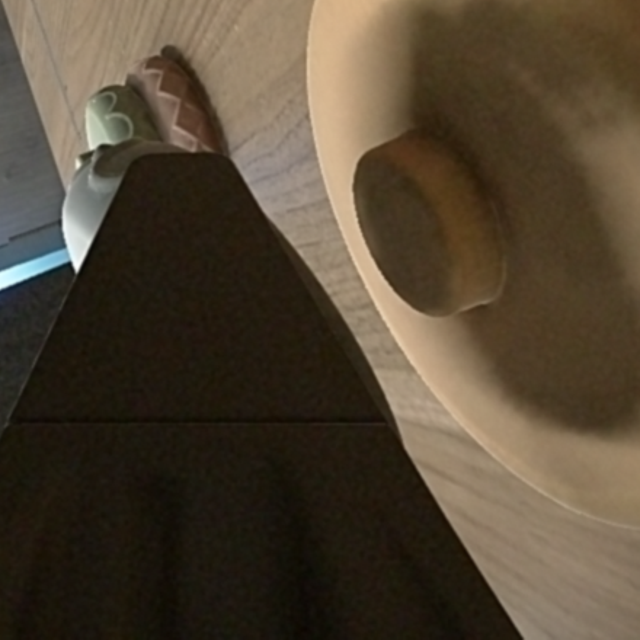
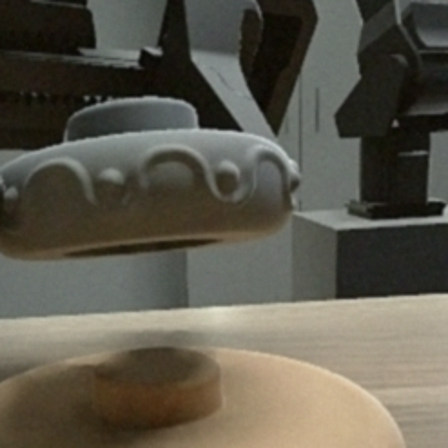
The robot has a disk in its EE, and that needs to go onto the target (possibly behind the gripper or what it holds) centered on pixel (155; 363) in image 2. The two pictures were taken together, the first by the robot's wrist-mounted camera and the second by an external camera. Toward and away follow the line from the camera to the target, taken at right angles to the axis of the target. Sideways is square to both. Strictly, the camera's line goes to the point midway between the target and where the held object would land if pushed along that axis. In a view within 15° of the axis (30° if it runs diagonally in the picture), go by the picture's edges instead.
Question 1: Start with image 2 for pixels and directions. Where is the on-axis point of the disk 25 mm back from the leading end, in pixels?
(131, 121)
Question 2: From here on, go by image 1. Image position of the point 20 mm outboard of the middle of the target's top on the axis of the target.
(273, 284)
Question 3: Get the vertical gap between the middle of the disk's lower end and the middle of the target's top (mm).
22.8 mm
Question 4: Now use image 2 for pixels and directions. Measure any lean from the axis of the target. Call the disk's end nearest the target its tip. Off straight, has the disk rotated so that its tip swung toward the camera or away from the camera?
Toward the camera
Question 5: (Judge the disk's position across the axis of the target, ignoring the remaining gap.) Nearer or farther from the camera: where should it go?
nearer
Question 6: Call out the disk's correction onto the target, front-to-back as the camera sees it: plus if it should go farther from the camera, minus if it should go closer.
-3.8 mm
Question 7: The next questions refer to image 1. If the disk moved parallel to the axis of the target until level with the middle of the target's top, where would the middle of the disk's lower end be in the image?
(410, 260)
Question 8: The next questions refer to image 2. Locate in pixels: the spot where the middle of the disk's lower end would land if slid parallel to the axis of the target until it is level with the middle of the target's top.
(148, 357)
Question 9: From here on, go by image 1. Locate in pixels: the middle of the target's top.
(395, 235)
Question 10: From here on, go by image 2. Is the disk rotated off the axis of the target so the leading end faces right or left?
Right
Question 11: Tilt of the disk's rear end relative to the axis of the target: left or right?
Left
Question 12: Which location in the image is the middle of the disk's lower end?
(142, 248)
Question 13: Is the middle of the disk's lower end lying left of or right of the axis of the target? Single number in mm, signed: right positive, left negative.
-1.4
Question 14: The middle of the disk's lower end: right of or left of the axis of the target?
Left
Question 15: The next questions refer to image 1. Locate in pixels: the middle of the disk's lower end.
(268, 319)
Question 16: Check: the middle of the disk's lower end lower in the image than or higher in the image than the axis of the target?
Lower
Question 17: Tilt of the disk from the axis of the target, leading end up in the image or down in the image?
Up
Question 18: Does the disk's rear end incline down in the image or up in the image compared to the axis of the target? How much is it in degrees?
Down, 12°
